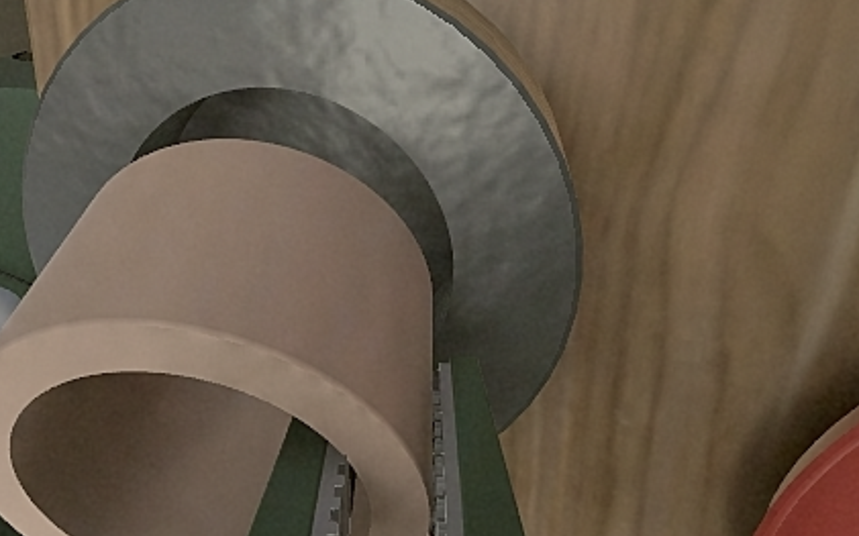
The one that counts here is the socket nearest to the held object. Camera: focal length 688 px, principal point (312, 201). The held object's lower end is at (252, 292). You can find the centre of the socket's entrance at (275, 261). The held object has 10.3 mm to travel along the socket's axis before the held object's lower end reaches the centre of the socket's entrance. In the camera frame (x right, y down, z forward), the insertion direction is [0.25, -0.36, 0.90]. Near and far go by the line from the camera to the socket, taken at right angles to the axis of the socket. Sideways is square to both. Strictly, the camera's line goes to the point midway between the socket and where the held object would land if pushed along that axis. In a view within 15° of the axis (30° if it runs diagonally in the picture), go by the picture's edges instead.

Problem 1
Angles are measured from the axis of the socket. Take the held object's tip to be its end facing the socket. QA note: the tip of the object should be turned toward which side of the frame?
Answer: Right

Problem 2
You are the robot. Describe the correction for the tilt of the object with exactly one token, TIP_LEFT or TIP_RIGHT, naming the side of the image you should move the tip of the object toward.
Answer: TIP_RIGHT

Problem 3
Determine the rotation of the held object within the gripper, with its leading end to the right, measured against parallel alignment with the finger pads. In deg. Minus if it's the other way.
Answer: 0.3

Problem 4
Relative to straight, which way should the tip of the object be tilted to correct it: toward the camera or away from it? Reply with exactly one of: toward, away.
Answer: away

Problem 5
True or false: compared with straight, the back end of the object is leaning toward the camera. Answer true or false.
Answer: false

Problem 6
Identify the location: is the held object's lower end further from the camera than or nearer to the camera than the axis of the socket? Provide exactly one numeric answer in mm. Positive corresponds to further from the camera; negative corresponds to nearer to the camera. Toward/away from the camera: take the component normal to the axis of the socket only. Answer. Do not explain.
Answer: 3.7

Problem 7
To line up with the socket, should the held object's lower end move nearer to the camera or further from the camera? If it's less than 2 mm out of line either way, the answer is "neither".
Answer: nearer
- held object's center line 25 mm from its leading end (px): (225, 379)
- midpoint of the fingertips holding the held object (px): (394, 416)
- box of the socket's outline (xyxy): [115, 88, 452, 407]
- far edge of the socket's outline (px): (198, 372)
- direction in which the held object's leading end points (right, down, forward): [0.14, -0.57, 0.81]
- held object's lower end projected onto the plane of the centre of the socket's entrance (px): (266, 271)
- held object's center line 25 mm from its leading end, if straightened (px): (209, 354)
